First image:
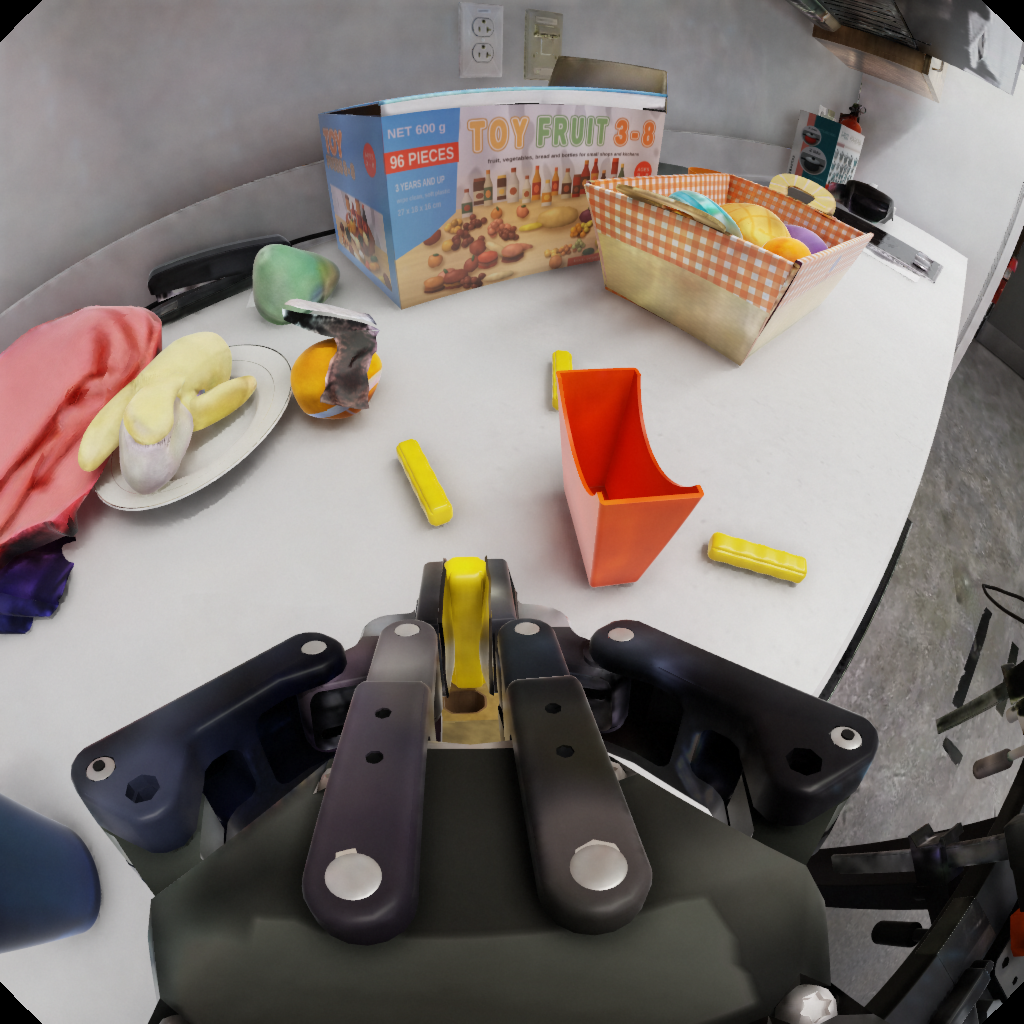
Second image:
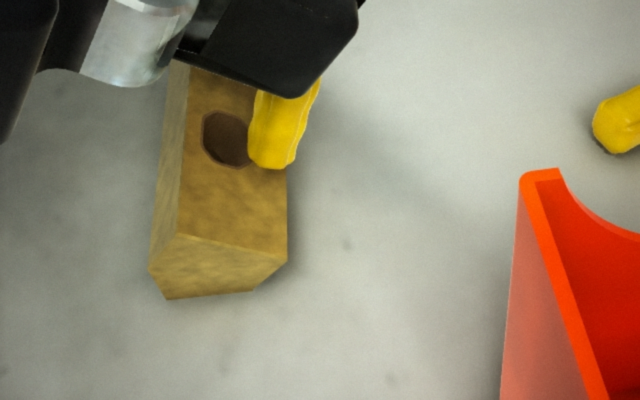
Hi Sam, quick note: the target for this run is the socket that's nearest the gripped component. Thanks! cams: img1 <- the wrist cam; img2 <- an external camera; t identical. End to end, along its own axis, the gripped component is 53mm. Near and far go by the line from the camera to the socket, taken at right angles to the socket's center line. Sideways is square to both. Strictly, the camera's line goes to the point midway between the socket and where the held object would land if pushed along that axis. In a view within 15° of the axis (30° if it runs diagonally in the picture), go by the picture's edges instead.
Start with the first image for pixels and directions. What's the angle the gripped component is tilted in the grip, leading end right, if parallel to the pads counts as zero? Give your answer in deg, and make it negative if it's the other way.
0
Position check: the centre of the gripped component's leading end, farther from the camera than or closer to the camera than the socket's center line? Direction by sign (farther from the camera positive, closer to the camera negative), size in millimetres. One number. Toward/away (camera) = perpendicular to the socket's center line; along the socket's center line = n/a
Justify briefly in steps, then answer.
The first image: leading end at (469, 678), socket at (464, 701)
The second image: leading end at (269, 150), socket at (227, 139)
Let g be the gap along the axis, d the offset away from the first image's camera, and s the offset to the right in the first image
s ≈ 1.9 mm
In the first image it looks 8.2 mm out along the axis: 0.77 g + 0.63 d = 8.2
In the second image it looks 9.0 mm across the axis (right is positive): 0.89 d + 0.45 s = 9.0
Solving: g = 3.2 mm, d = 9.2 mm
Answer: 9.2
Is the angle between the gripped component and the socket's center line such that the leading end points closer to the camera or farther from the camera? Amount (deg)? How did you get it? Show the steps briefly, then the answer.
If it were straight, the gripped component would be seen about 53° from end-on
It's seen about 36° from end-on
Its rear end leans 53 - 36 = 17° closer to the camera, so its leading end points farther from the camera
Answer: farther, 17°
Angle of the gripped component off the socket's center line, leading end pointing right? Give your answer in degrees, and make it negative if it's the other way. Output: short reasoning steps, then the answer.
Leading end at (469, 678)
50 mm back along its center line: (465, 573)
If it were straight, that would be at (467, 545)
The difference has a component of 2.6 px left
At about 3.42 px/mm, that's 2.6 / 3.42 = 0.8 mm
Its rear end leans asin(0.8 / 50) = 1° that way, so its leading end points right
Answer: 1
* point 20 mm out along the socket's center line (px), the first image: (463, 653)
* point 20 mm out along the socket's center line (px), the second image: (268, 87)
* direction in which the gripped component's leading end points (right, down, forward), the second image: [-0.23, 0.53, 0.82]
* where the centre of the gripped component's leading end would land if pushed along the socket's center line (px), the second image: (263, 157)
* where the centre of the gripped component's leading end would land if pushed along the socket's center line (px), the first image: (469, 685)
